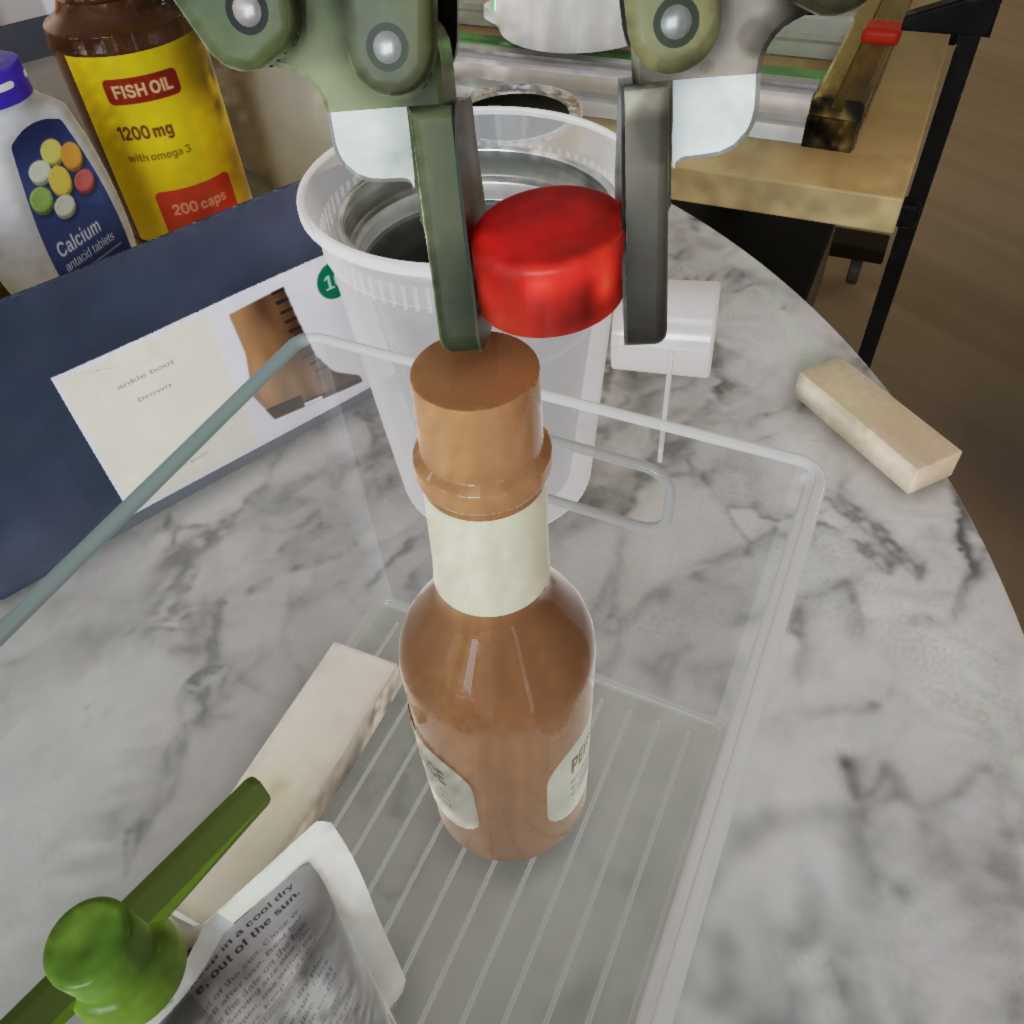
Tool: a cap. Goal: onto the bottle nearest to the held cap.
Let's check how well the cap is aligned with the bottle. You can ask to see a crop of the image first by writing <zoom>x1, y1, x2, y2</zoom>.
<zoom>310, 120, 730, 540</zoom>
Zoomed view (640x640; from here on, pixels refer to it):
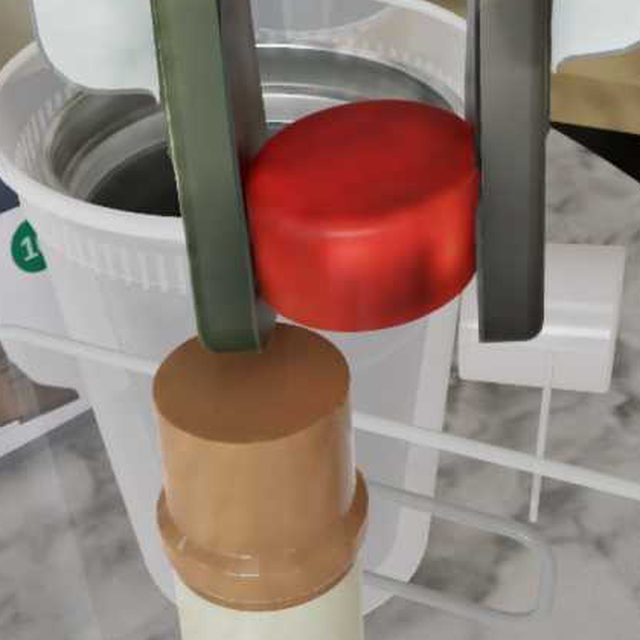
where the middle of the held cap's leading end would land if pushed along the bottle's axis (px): (369, 350)
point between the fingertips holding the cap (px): (369, 319)
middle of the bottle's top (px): (250, 378)
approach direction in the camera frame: [0.05, 0.67, 0.74]
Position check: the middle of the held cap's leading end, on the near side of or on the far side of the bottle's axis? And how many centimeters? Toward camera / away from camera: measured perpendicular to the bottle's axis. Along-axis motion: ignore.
far side, 0.37 cm
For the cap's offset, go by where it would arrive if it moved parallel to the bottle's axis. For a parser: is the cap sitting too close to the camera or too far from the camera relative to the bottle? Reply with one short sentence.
It is too far from the camera.
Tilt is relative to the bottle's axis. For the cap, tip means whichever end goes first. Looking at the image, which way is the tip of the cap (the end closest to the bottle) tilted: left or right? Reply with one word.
right
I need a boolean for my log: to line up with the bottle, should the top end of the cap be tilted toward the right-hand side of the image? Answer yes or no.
yes
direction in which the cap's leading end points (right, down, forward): [0.12, 0.66, 0.74]
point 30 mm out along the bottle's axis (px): (222, 124)
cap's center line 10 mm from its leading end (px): (359, 176)
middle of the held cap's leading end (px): (367, 261)
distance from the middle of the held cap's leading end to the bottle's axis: 1.42 cm
